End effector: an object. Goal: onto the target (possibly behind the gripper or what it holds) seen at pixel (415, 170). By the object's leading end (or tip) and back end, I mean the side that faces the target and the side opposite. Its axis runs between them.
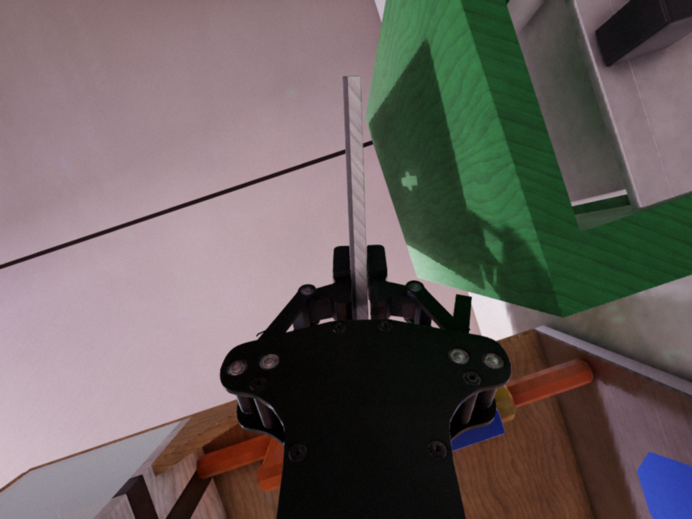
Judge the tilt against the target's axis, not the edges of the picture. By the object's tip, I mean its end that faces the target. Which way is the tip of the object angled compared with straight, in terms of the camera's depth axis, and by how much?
Toward the camera, 5°
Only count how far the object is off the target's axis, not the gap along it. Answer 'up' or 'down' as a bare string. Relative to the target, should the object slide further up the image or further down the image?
up
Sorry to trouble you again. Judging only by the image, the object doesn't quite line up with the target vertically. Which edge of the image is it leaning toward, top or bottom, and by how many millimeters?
Bottom, 9.9 mm
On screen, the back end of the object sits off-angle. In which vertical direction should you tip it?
Down
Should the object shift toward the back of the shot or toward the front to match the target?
Toward the front
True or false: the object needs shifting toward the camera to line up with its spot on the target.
True
